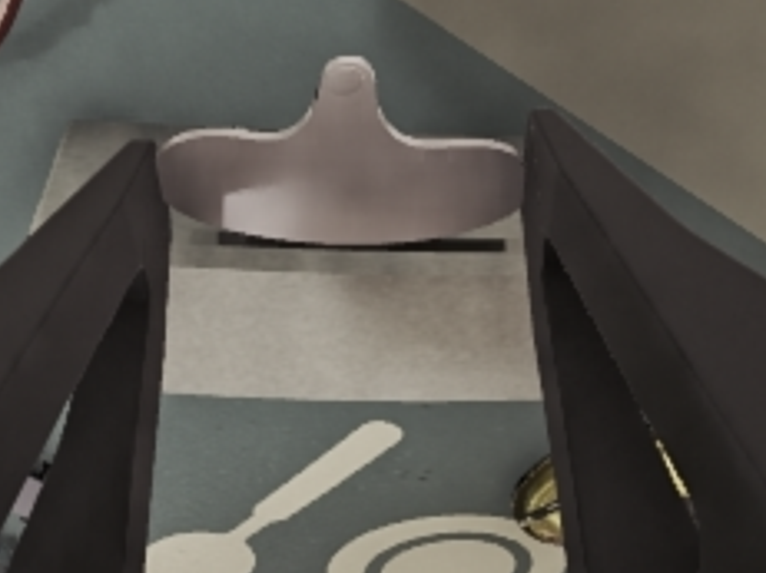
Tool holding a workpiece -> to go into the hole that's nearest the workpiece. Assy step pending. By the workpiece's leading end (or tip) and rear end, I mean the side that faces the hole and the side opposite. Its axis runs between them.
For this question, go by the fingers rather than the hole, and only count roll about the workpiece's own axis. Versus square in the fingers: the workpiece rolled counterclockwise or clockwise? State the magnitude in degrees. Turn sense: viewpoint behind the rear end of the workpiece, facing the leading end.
1° counterclockwise
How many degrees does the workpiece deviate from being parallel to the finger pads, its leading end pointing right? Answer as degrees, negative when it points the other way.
-5
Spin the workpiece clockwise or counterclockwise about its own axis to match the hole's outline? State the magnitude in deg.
1° clockwise
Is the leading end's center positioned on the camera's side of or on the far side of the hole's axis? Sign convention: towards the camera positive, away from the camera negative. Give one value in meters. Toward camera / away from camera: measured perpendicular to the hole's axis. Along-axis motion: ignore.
0.025
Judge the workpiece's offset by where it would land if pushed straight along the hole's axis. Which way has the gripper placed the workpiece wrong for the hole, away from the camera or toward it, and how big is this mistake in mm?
Toward the camera, 25 mm.
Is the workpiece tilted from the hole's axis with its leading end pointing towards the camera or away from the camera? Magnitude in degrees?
3° away
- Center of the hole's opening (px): (362, 244)
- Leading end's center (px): (335, 240)
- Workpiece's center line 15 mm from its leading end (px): (342, 148)
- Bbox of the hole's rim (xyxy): [215, 231, 508, 252]
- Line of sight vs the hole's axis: 46°
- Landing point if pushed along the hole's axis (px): (329, 366)
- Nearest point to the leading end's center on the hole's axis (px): (371, 120)
